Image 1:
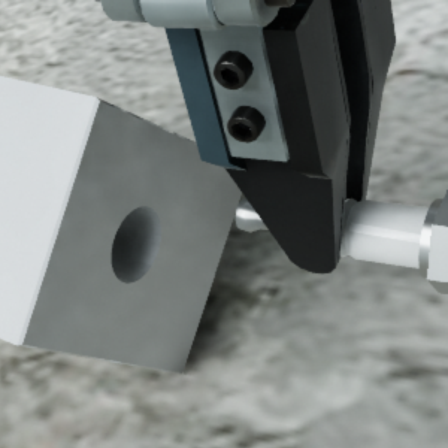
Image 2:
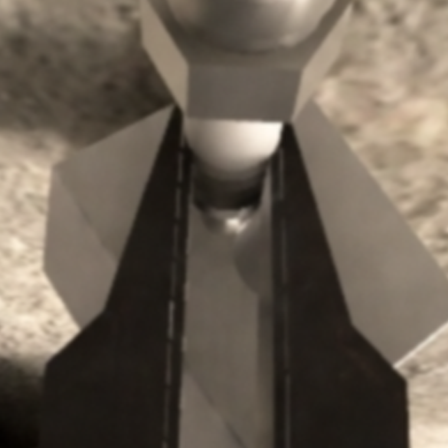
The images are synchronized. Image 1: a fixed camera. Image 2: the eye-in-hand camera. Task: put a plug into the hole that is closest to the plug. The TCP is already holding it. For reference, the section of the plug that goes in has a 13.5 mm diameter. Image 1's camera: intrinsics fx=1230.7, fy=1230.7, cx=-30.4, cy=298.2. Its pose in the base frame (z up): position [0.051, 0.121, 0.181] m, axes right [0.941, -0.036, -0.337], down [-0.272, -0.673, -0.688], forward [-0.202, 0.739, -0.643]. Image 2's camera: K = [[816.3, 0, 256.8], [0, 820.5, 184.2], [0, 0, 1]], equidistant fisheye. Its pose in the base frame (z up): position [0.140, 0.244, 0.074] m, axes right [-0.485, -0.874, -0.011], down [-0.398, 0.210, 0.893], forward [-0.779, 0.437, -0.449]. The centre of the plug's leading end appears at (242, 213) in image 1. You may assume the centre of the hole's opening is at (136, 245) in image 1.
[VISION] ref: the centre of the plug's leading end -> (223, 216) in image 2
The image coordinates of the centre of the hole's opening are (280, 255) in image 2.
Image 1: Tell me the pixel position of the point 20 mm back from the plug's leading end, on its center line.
(349, 227)
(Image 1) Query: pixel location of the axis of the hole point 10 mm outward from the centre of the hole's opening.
(179, 258)
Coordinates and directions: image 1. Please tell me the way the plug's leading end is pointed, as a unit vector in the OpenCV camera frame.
[-0.81, -0.16, 0.56]
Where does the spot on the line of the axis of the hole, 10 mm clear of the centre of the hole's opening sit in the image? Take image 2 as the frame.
(300, 230)
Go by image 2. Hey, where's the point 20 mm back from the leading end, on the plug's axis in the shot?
(231, 137)
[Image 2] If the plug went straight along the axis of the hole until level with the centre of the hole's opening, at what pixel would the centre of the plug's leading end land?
(198, 258)
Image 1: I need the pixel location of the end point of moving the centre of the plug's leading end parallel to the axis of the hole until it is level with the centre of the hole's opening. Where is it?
(172, 194)
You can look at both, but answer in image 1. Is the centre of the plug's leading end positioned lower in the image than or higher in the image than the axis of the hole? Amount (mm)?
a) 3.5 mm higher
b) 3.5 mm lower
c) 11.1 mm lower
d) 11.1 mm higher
d
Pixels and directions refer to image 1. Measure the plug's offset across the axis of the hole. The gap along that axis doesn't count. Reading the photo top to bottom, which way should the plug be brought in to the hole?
Toward the bottom
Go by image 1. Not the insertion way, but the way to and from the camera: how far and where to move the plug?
6.4 mm closer to the camera
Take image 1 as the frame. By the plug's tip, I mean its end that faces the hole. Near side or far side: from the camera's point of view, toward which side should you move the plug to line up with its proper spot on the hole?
Near side
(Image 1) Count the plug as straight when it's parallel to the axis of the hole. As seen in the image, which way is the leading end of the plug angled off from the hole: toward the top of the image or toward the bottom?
bottom
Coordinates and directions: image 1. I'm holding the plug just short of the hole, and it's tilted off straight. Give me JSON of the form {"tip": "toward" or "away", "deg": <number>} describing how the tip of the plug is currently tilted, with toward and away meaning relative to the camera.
{"tip": "toward", "deg": 8}
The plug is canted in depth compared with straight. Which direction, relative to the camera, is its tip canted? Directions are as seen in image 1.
Toward the camera
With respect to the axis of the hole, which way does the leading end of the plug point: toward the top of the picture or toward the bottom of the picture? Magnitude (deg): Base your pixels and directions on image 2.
Down, 1 degree
